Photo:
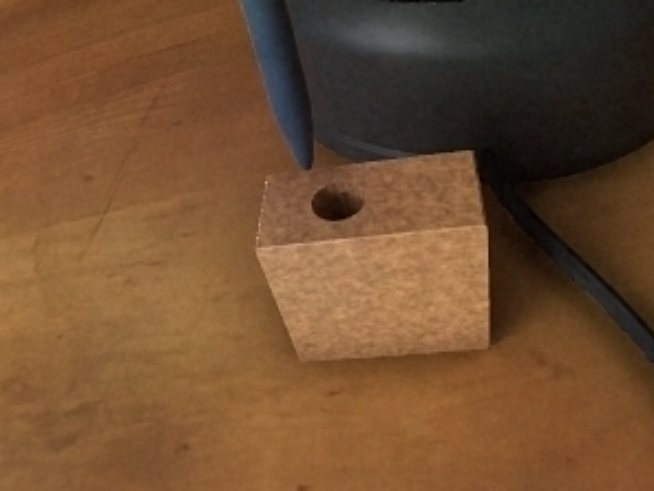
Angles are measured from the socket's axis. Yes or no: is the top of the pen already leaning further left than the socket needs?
no

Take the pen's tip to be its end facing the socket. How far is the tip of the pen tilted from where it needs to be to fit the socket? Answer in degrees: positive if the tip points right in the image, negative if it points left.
-1.9°

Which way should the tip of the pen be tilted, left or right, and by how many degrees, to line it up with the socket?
Right, 1.9 degrees

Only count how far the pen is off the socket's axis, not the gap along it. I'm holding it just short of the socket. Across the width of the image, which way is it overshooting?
To the left.

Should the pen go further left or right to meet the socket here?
right

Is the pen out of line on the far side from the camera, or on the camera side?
On the far side from the camera, 10 mm.

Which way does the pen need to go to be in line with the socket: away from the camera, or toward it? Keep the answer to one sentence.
It needs to go toward the camera.
